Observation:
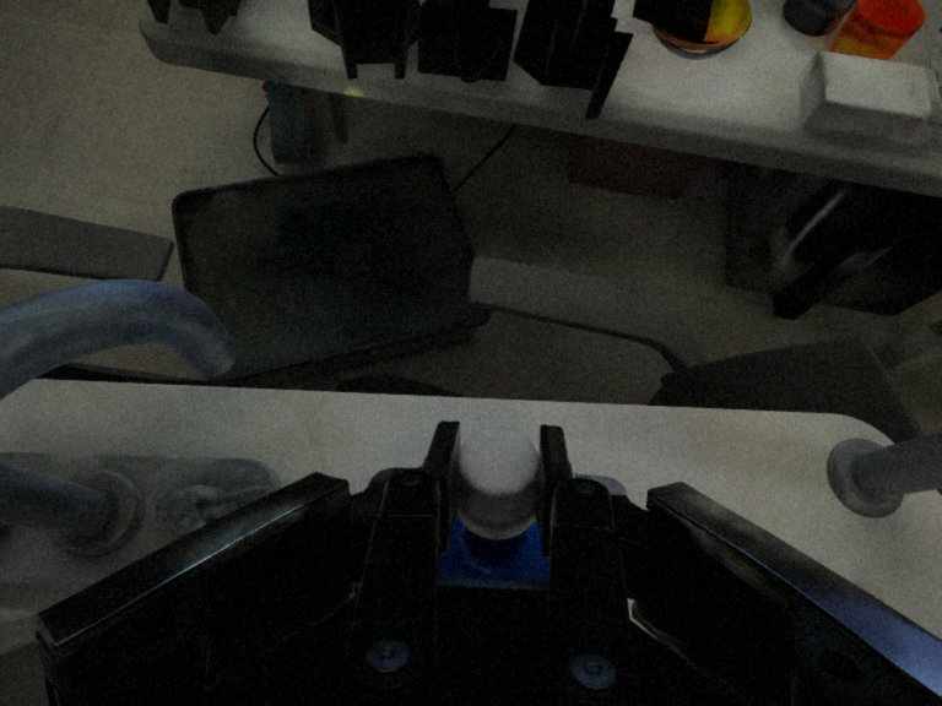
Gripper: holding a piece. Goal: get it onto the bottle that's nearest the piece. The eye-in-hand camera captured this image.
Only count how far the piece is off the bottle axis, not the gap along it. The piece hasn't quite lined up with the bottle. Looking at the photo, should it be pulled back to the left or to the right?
It should be pulled back to the right.

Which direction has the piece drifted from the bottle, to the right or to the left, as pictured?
It has drifted to the left.

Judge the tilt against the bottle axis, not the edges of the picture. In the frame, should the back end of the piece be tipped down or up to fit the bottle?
down

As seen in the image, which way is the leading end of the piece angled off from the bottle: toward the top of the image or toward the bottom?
bottom

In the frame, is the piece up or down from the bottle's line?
It's up from the line in the frame.

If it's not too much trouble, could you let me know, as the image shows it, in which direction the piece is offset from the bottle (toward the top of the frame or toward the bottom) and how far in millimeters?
Toward the top of the frame, 10.2 mm

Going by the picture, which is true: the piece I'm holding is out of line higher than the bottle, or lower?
higher

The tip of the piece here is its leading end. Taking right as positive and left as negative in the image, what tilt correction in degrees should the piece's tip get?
-6°

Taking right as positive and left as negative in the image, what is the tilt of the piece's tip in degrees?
6°

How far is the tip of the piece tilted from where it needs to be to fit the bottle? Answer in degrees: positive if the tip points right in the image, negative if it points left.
+6°
